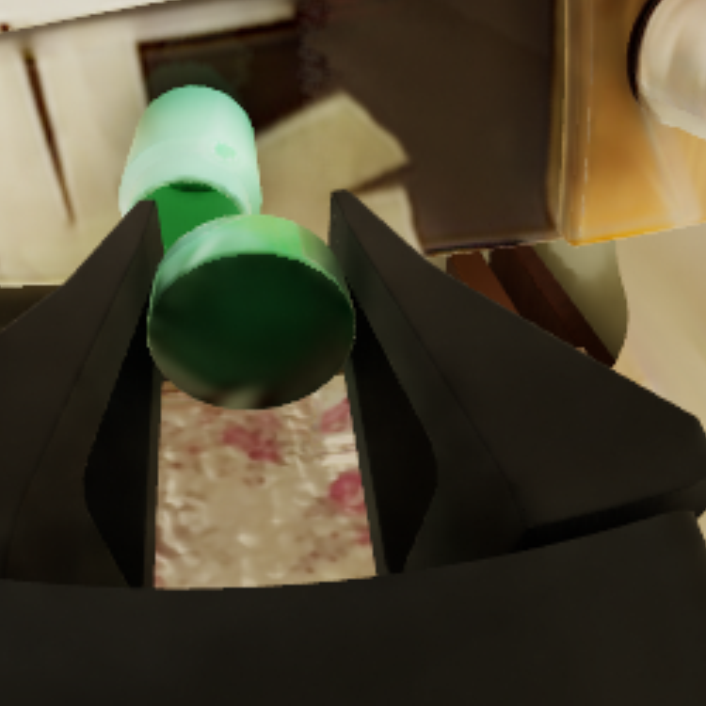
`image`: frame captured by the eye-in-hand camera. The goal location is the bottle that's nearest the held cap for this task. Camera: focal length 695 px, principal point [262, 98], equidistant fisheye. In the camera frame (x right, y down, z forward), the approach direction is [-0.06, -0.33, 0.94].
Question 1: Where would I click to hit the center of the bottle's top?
[187, 234]
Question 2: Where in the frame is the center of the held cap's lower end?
[249, 295]
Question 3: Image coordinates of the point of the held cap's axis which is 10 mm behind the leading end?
[251, 336]
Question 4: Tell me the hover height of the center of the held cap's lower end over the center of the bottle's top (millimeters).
27.7
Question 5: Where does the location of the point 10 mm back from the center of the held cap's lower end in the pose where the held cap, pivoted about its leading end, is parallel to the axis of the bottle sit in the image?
[252, 335]
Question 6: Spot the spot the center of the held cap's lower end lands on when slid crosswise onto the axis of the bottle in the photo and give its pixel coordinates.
[181, 322]
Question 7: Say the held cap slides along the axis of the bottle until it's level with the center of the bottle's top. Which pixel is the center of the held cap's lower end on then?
[242, 209]
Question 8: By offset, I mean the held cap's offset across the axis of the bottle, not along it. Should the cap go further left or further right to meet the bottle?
left
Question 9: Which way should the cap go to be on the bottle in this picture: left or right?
left
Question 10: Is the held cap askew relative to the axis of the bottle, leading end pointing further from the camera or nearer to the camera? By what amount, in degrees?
0.7° nearer
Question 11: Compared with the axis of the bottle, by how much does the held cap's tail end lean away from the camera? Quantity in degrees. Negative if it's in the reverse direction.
0.7
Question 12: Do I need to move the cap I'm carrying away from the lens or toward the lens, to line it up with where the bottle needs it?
I need to move it away from the lens.
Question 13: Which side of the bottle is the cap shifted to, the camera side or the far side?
The camera side, 5.5 mm.
